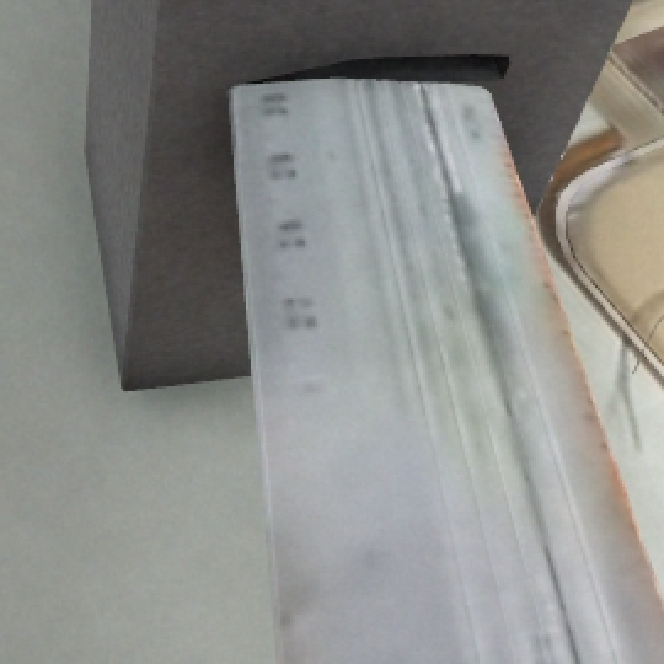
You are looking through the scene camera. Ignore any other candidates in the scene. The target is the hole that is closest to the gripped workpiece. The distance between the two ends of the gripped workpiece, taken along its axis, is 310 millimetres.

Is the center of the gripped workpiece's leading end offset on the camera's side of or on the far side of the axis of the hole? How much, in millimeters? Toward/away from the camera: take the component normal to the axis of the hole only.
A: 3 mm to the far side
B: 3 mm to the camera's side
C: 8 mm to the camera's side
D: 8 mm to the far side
B

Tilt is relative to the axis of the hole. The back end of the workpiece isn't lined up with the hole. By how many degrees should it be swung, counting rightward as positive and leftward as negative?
+4°

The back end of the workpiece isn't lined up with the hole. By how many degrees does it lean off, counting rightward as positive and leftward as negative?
-4°

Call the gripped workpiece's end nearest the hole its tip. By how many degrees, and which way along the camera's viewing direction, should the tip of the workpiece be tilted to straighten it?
12° toward the camera
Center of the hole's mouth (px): (382, 71)
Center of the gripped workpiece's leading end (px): (362, 86)
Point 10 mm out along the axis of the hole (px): (405, 136)
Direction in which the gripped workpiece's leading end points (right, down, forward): [-0.18, -0.64, 0.74]
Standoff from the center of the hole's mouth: 4 mm
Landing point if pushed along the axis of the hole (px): (354, 63)
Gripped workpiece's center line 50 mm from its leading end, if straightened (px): (501, 498)
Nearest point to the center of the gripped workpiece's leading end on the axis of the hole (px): (390, 93)
